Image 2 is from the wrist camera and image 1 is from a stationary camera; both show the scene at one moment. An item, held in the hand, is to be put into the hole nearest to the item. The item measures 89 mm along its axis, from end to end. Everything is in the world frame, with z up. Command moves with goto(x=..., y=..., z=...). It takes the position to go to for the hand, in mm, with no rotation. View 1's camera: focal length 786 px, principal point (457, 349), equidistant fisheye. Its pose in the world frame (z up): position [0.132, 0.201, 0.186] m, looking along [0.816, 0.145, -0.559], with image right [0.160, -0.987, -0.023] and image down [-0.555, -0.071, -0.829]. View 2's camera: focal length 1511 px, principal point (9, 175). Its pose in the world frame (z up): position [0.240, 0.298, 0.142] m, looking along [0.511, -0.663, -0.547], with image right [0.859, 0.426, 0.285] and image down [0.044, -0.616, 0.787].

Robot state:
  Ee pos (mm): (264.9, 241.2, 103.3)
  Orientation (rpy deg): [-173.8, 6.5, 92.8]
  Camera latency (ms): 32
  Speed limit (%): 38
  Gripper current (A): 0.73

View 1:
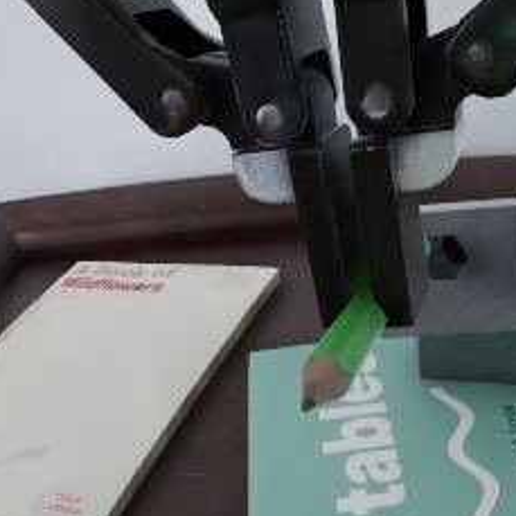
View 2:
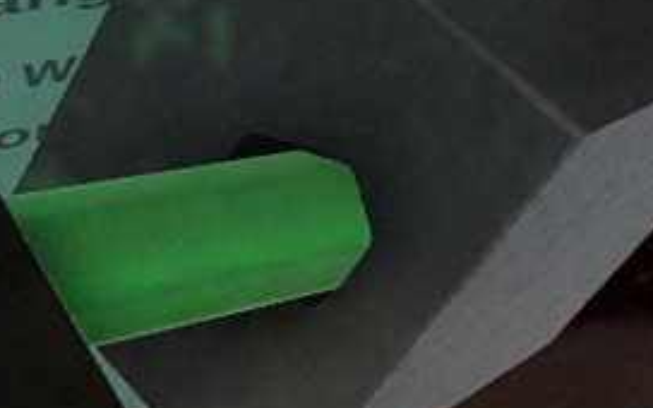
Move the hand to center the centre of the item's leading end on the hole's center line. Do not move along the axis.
goto(x=263.8, y=234.7, z=100.3)

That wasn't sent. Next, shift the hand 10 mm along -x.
goto(x=254.9, y=241.2, z=103.3)
